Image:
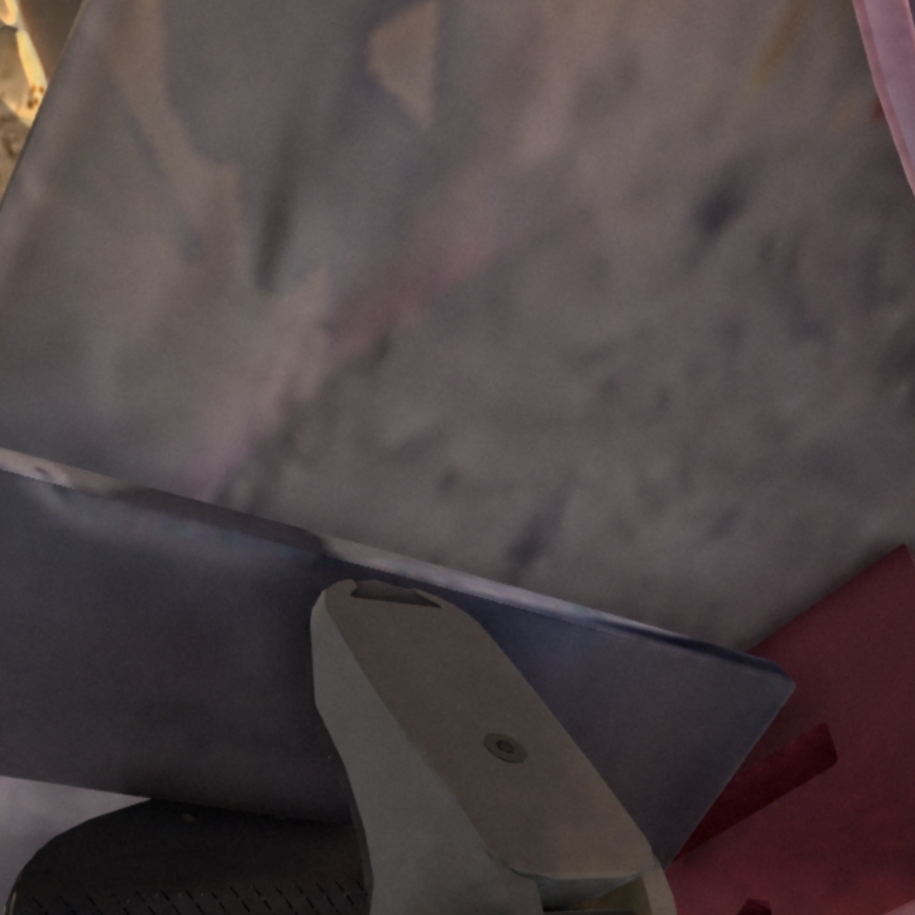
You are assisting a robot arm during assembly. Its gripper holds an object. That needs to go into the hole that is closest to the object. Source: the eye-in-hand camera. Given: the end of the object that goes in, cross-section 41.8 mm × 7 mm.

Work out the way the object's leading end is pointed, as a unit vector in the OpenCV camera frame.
[0.84, 0.27, 0.47]
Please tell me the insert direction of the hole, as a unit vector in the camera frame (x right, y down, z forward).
[0.76, 0.48, 0.44]
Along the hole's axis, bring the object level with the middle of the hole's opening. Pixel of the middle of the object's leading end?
(746, 786)
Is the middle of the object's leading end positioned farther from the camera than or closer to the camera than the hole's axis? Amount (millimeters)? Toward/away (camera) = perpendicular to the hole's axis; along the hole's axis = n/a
closer, 2 mm
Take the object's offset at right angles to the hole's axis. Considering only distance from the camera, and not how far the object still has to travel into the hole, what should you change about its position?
Move it farther from the camera
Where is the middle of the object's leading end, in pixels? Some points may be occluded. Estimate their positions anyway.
(721, 772)
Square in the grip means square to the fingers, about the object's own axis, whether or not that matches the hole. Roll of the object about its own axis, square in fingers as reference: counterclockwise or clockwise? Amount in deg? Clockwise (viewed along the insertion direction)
counterclockwise, 18°
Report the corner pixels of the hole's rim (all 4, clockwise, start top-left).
(635, 839), (827, 719), (839, 762), (640, 881)
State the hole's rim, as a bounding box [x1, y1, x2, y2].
[635, 719, 839, 881]
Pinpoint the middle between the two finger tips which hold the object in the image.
(294, 673)
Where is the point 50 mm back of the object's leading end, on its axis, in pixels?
(456, 712)
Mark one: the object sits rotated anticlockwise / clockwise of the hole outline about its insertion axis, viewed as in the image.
anticlockwise
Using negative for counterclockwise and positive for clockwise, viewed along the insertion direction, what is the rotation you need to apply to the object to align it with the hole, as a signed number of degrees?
+18°
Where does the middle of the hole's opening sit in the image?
(730, 803)
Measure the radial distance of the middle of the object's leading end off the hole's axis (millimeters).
4 mm
